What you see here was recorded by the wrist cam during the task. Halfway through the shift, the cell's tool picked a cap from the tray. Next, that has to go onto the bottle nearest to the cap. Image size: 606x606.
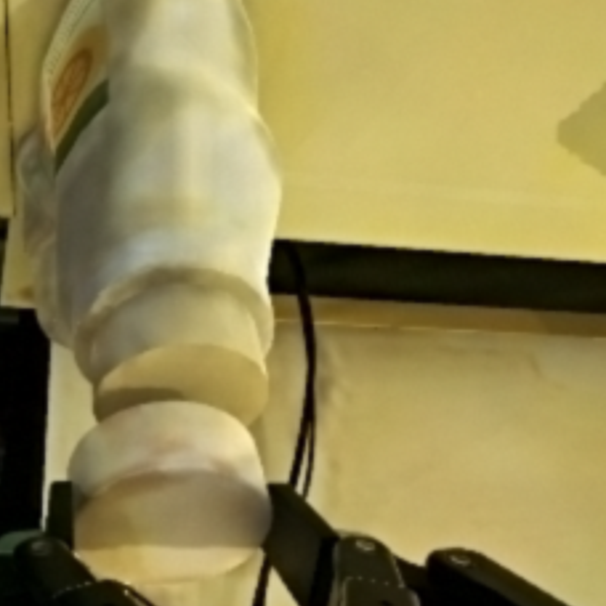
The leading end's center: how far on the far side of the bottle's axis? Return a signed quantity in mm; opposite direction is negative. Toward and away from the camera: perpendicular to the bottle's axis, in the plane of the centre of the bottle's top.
15.4

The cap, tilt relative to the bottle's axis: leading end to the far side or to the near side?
far side

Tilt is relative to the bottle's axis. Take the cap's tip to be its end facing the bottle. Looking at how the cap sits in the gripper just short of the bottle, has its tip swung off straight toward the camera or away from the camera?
Its tip has swung 11° away from the camera.

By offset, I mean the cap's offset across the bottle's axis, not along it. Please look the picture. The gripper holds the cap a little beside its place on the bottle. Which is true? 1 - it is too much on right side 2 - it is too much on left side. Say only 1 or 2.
2

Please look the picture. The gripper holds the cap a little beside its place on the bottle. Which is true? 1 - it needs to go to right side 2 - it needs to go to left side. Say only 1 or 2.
1

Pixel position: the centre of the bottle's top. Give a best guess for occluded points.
[179, 405]

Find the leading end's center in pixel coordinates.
[161, 469]

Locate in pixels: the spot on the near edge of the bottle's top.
[175, 344]

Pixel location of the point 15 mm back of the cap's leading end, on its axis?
[166, 505]

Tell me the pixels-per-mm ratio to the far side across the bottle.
1.9

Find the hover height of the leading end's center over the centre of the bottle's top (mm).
13.7

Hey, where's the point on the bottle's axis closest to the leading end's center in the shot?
[184, 441]

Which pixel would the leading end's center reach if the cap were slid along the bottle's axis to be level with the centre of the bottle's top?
[157, 435]
